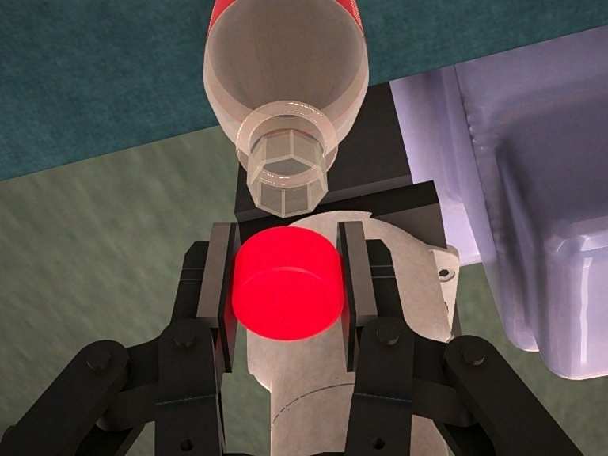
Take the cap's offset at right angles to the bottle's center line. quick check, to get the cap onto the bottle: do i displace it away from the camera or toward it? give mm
toward the camera, 9.3 mm
